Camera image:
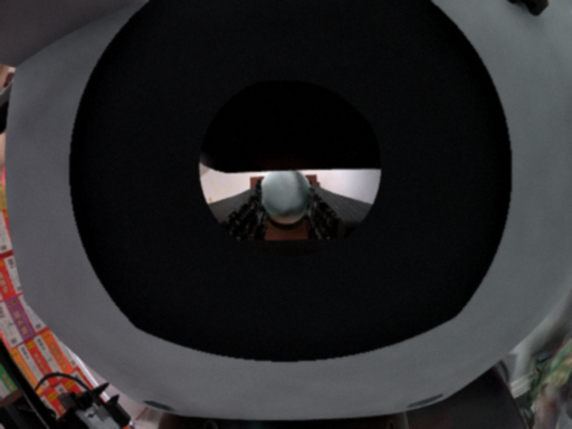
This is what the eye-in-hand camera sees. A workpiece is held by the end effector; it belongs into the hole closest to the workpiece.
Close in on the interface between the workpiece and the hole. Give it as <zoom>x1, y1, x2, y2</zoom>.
<zoom>210, 140, 330, 260</zoom>
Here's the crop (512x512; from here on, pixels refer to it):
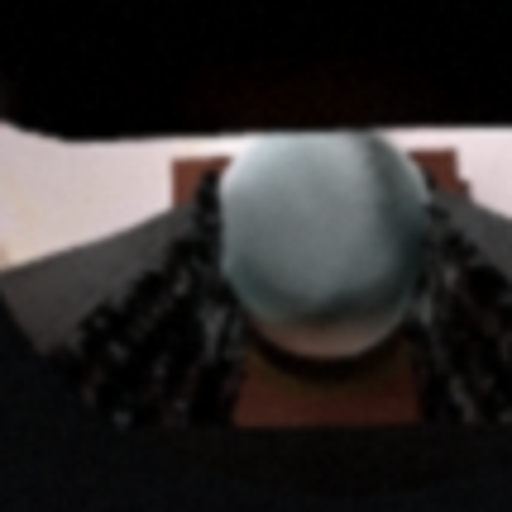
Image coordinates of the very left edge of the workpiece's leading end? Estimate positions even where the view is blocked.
[233, 267]
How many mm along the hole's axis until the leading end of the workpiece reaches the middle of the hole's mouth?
Can't tell exactly when looking along the axis: probably 1 to 17 mm. A look from the side would help.
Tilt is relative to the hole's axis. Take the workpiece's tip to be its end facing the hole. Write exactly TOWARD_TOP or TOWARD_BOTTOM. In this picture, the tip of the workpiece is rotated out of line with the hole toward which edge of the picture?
TOWARD_BOTTOM
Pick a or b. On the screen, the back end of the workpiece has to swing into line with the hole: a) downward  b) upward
a
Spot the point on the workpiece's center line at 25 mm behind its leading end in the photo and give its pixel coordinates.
[321, 217]
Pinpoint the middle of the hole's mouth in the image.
[327, 289]
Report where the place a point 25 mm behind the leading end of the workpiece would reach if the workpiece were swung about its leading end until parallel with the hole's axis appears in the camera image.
[326, 229]
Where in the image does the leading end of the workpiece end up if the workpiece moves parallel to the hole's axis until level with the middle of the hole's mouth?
[325, 275]
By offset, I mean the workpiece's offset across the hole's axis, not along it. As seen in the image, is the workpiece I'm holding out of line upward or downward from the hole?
upward
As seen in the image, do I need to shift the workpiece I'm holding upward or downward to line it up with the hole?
downward
